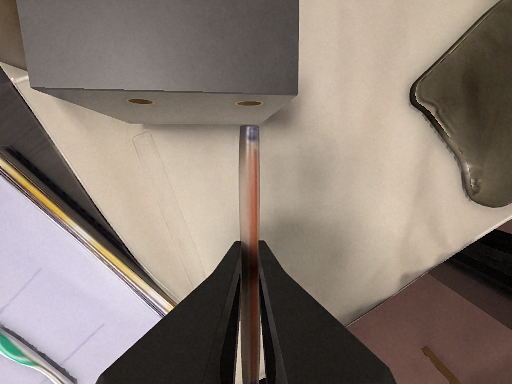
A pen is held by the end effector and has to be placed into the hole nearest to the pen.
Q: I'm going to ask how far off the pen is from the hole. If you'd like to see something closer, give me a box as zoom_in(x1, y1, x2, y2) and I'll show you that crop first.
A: zoom_in(170, 80, 310, 220)
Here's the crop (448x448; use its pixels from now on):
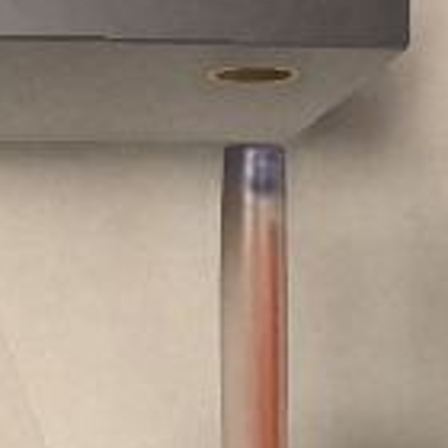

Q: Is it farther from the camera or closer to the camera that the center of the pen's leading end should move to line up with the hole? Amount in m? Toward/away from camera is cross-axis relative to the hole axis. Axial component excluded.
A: closer, 0.001 m

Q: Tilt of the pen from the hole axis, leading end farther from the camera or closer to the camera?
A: farther

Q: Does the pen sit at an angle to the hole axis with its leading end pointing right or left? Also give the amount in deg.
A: right, 1°

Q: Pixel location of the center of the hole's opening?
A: [254, 75]

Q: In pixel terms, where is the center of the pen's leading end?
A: [254, 149]

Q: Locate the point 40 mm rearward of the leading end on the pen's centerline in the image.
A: [255, 415]

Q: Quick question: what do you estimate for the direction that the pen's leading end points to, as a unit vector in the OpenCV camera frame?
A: [0.00, -1.00, -0.05]

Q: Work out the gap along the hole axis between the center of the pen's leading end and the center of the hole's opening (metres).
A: 0.011 m

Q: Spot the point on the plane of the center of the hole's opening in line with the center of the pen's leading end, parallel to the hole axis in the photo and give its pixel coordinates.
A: [252, 76]

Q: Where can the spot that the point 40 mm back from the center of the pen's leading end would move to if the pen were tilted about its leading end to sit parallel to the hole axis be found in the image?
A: [259, 410]
